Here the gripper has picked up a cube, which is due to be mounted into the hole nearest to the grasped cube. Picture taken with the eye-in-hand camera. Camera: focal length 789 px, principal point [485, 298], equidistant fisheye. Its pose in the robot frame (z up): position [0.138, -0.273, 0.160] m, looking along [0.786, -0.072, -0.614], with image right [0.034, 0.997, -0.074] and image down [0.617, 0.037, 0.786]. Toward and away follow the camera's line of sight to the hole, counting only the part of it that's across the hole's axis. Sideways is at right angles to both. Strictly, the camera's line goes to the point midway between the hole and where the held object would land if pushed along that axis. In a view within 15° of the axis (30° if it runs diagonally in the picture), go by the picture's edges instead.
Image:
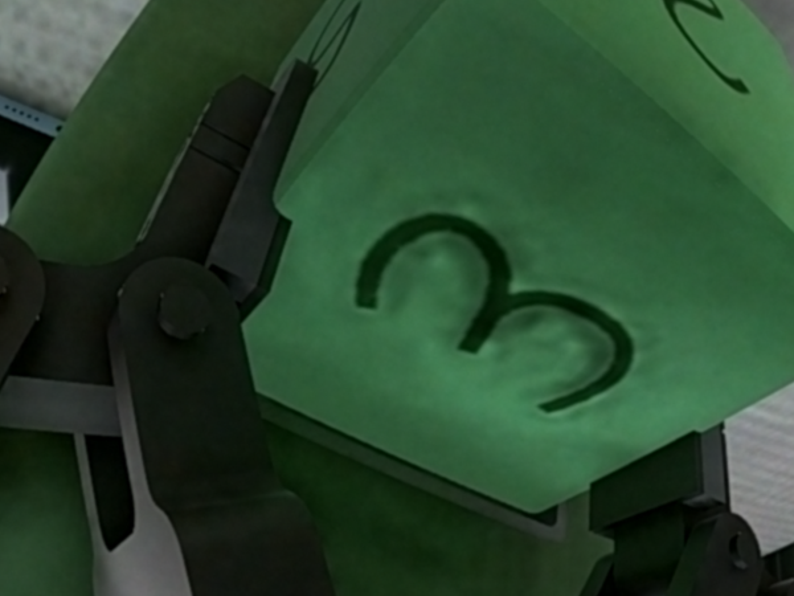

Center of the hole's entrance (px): [430, 300]
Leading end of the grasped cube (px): [395, 284]
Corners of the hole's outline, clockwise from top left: [315, 82], [564, 254], [557, 530], [213, 375]
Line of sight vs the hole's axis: 49°
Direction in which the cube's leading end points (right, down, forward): [-0.66, 0.46, 0.60]
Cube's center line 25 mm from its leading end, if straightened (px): [488, 217]
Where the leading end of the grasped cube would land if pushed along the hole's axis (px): [386, 290]
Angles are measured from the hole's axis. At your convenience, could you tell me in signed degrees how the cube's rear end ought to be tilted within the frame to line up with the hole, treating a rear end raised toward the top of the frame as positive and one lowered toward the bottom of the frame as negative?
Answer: -3°
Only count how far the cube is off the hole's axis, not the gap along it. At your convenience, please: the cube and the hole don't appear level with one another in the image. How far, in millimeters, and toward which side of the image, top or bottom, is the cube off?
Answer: Toward the top, 6.3 mm
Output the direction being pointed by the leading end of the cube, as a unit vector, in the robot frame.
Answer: [0.73, -0.68, 0.05]
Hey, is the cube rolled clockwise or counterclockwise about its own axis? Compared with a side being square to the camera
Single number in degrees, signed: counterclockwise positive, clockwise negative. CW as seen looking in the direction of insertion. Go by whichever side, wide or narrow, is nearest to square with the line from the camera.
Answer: +30
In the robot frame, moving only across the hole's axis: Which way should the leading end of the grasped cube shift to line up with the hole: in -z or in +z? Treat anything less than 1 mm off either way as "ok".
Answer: -z
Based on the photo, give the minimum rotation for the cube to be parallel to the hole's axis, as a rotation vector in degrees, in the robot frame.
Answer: [2, 2, -1]
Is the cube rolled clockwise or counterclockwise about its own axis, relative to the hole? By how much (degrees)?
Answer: 0°
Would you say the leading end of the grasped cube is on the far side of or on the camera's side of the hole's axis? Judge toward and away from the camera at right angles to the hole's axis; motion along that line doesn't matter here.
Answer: Camera's side
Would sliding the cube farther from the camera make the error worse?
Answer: No
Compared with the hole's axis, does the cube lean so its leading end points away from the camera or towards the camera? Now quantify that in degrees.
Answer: 1° towards
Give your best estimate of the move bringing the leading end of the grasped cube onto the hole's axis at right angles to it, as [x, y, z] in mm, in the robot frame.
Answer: [7.1, 7.3, -3.6]
